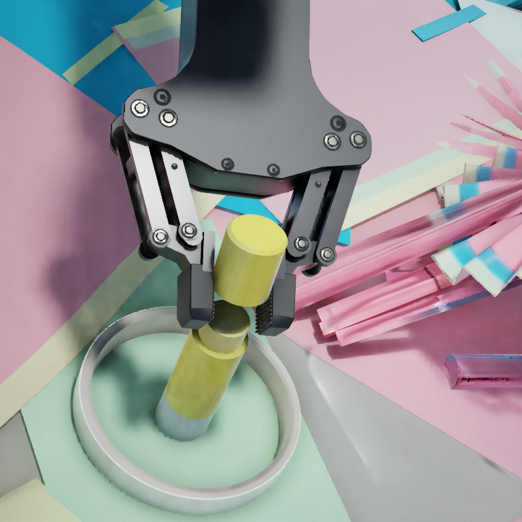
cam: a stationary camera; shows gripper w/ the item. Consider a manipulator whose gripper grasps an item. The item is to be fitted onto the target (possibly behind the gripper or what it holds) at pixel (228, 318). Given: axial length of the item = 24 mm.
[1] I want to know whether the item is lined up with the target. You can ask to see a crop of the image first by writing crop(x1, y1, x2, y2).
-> crop(110, 200, 300, 390)
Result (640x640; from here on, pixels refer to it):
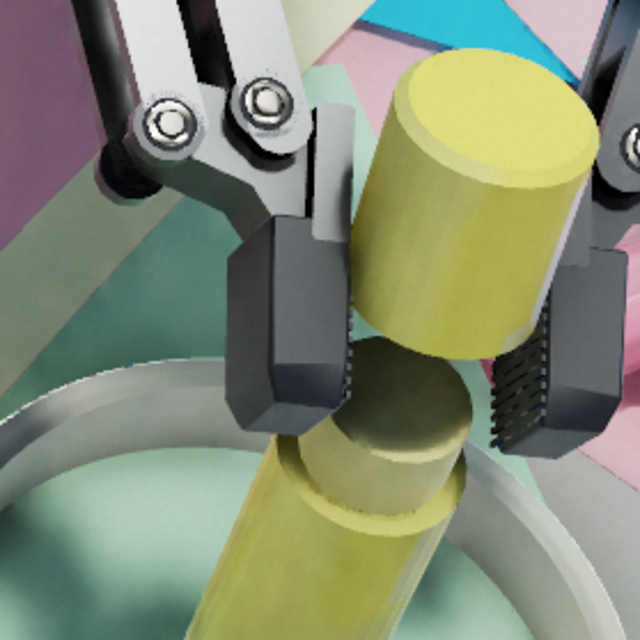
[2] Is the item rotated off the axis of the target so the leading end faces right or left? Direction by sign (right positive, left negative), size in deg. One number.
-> 5
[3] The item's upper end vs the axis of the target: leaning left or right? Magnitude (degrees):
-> Left, 5°
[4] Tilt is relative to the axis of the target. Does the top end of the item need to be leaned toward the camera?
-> Yes
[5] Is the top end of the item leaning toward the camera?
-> No
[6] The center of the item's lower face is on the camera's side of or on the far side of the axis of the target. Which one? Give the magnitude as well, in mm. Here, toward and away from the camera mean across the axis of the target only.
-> Far side, 2 mm
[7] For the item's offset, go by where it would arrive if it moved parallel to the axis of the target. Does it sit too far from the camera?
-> Yes.
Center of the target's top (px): (398, 398)
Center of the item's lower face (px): (439, 289)
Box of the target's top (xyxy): [322, 336, 472, 462]
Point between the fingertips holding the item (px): (421, 452)
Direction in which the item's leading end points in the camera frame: [-0.25, 0.75, 0.62]
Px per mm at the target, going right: 9.7
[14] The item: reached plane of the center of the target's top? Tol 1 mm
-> No
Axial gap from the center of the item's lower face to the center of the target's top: 16 mm
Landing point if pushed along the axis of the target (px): (397, 381)
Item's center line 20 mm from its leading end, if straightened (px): (497, 164)
